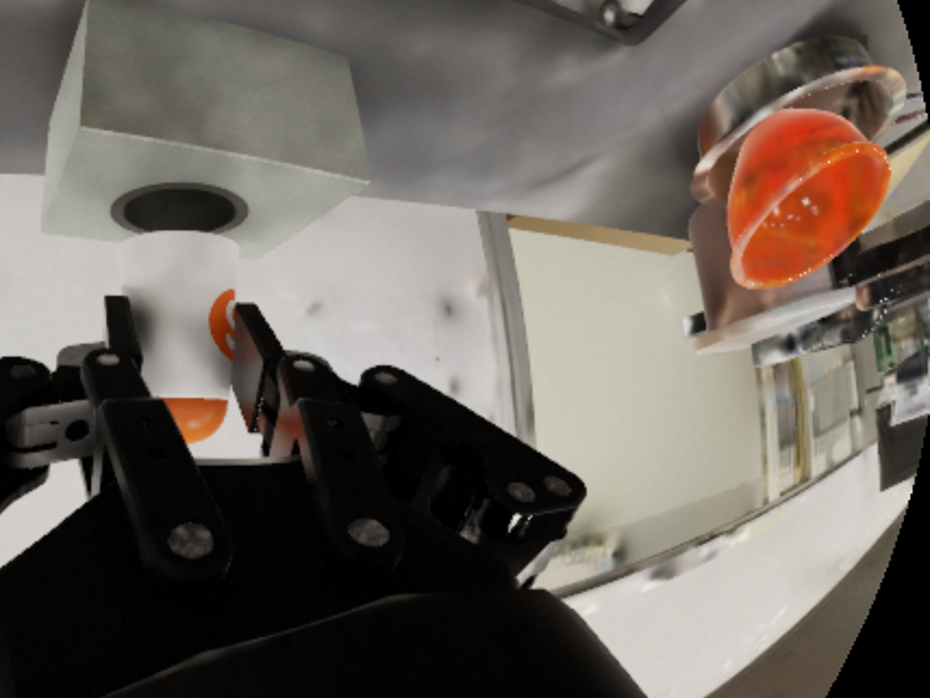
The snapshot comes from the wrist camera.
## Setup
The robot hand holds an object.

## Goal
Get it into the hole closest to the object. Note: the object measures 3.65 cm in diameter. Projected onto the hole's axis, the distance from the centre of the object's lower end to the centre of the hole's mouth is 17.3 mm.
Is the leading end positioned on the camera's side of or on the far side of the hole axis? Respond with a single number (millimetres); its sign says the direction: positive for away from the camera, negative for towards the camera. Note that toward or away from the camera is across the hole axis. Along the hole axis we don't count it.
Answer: -13

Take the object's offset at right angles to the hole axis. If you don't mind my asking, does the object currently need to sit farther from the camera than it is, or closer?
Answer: farther

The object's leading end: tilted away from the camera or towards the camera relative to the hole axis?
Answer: Towards

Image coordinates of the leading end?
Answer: (178, 249)

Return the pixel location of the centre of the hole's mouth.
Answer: (179, 213)

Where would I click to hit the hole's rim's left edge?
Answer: (122, 214)

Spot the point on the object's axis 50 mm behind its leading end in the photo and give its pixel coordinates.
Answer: (175, 419)

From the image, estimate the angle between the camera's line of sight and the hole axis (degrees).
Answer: 66°

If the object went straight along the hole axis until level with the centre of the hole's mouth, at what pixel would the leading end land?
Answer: (178, 197)

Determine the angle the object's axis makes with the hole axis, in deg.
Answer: 4°
